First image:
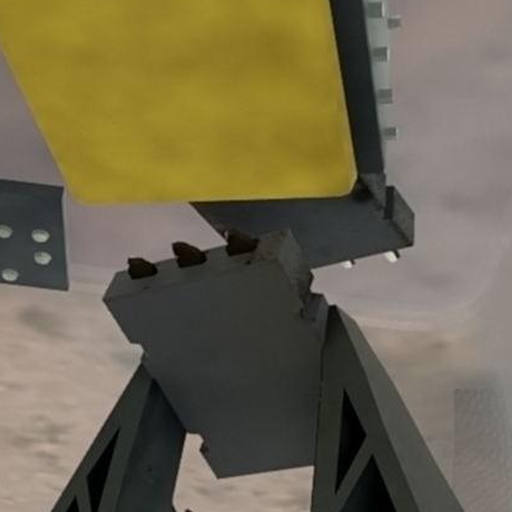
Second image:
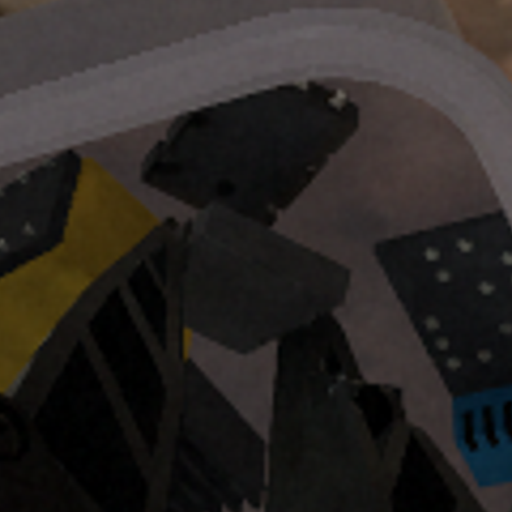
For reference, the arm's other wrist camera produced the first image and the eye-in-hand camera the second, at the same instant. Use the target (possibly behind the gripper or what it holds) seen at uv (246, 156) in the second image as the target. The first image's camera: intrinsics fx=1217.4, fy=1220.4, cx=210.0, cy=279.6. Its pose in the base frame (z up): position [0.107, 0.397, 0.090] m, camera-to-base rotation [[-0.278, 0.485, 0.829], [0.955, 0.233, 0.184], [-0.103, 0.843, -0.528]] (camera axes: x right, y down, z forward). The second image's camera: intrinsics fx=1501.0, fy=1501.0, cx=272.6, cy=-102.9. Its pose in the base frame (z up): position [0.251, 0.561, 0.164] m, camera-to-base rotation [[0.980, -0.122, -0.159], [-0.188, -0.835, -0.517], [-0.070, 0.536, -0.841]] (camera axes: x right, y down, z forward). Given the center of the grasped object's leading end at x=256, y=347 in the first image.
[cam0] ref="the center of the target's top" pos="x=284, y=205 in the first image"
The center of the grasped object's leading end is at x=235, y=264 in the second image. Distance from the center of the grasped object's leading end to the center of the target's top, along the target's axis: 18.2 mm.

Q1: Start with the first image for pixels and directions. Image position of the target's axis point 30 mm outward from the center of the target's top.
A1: x=262, y=459

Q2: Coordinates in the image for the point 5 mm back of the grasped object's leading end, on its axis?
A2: x=244, y=380

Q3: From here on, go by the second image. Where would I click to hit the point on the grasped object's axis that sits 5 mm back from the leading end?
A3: x=225, y=300

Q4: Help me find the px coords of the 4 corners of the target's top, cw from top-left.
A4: x=233, y=61, x=360, y=129, x=259, y=242, x=137, y=182

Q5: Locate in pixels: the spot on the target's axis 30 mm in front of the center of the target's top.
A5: x=225, y=328

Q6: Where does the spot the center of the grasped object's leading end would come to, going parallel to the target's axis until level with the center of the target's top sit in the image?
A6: x=248, y=165

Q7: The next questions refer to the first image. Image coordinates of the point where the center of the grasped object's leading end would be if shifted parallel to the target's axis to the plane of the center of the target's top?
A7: x=270, y=201

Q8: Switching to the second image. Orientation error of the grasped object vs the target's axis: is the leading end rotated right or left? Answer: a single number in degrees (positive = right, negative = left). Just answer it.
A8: 8.9

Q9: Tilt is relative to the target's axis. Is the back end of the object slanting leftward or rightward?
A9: It slants leftward.

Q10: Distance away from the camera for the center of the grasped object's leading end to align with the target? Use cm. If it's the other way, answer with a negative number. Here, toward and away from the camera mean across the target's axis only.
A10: -0.16

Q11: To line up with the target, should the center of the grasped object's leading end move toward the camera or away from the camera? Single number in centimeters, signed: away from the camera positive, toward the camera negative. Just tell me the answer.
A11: -0.16

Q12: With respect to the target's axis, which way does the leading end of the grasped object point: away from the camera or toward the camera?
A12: Toward

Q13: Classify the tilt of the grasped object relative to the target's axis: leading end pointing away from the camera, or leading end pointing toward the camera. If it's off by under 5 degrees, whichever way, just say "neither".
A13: Toward

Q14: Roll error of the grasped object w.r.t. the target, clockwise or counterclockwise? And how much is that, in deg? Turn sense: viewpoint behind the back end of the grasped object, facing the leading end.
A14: 0.0 degrees
